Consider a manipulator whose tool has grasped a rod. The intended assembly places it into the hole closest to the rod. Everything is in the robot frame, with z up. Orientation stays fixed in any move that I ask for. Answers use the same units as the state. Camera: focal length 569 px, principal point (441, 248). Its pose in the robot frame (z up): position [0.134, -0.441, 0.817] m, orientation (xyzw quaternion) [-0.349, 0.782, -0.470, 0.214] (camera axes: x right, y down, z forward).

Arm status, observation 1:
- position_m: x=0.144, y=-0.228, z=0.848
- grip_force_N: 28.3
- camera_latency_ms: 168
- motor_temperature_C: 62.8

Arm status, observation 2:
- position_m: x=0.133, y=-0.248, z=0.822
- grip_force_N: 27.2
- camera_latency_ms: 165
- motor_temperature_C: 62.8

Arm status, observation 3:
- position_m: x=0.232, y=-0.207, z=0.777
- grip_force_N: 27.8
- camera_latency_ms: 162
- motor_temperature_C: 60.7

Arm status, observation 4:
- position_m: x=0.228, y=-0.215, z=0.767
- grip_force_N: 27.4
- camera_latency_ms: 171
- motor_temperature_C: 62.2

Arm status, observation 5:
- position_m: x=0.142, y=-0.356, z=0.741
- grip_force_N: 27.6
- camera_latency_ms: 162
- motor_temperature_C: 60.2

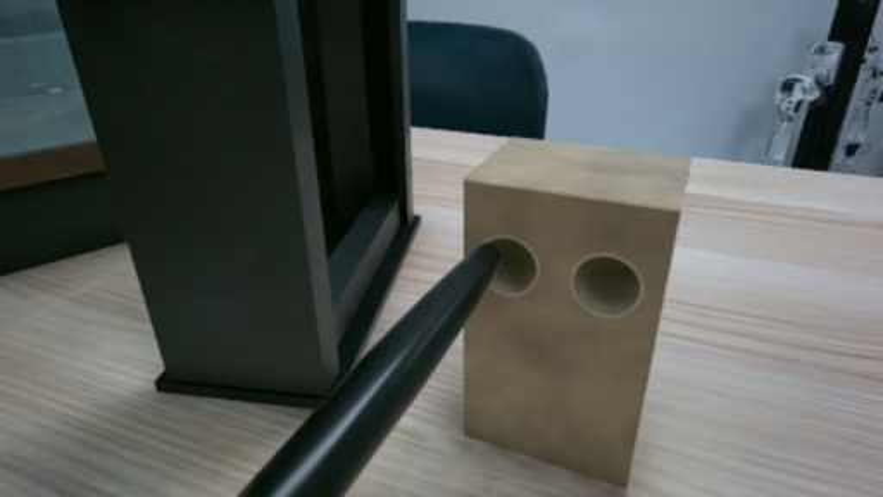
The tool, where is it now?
x=0.142, y=-0.356, z=0.741
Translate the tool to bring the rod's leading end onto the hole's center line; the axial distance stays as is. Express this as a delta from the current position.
x=-0.002, y=-0.001, z=-0.006
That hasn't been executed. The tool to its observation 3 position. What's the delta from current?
x=0.090, y=0.149, z=0.036
